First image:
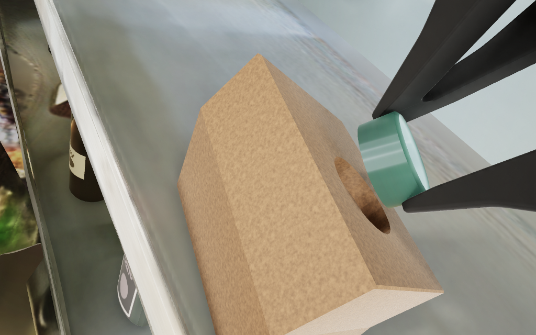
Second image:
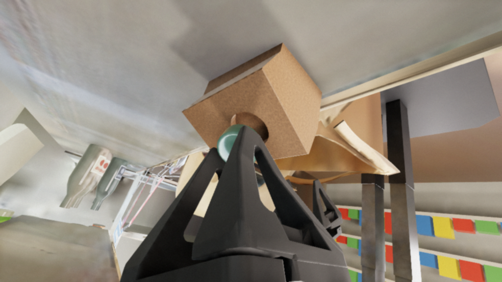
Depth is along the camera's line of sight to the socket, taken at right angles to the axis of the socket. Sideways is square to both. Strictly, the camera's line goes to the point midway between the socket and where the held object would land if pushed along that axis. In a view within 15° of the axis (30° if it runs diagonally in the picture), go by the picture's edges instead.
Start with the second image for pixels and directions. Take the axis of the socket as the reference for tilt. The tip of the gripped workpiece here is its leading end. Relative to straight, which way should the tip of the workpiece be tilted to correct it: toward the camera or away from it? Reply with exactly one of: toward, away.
toward
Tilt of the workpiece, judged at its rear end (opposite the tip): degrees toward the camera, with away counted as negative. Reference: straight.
15°
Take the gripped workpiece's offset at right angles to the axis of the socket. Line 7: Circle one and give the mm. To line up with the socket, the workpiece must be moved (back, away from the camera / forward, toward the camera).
Forward, toward the camera, 5 mm
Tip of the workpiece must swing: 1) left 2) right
2
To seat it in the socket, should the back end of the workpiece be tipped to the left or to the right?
left
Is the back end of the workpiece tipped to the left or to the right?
right
